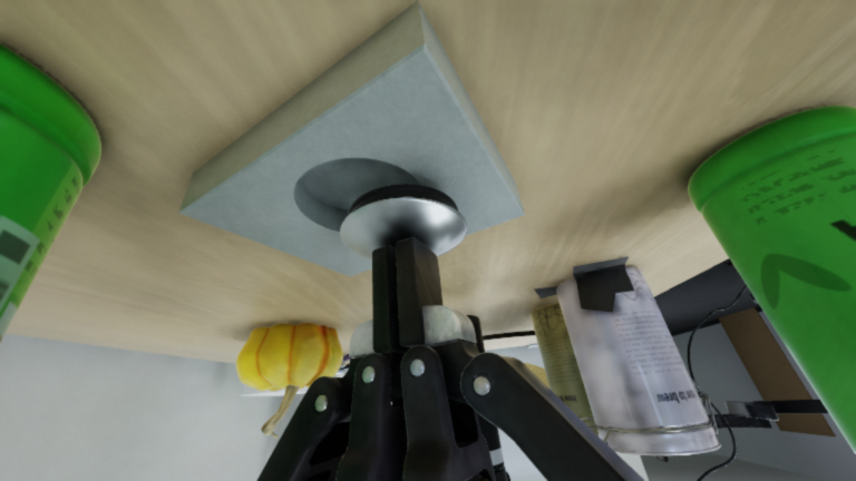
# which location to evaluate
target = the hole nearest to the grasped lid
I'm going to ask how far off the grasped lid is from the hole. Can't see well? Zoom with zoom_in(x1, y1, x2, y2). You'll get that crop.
zoom_in(260, 70, 580, 390)
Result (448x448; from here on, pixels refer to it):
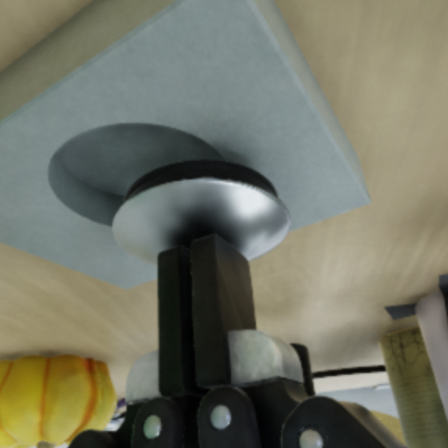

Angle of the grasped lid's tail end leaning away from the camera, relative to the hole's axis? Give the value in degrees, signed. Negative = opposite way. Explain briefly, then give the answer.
Leading end at [202, 208]
10 mm back along its center line: [203, 237]
If it were straight, that would be at [204, 238]
The difference has a component of 0.2 px towards the camera
At about 1.67 px/mm, that's 0.2 / 1.67 = 0.1 mm
Its tail end leans asin(0.1 / 10) = 1° that way, so its leading end points away from the camera
Answer: -1

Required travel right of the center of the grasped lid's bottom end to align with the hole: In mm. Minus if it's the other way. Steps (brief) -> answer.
Leading end at [202, 208], hole at [143, 186]
Gap along the axis ≈ 9.5 mm
Pushed straight in, it lands at [200, 182]
Its miss has a component of 56.5 px right
Scale that way ≈ 3.27 px/mm
Offset = 56.5 / 3.27 = 17.3 mm
Answer: -17.3

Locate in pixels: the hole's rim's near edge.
[135, 122]

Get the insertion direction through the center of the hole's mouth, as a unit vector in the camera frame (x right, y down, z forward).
[-0.10, -0.88, 0.47]

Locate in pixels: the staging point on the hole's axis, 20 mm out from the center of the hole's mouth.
[143, 243]

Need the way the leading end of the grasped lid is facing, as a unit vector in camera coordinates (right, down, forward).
[-0.08, -0.87, 0.48]
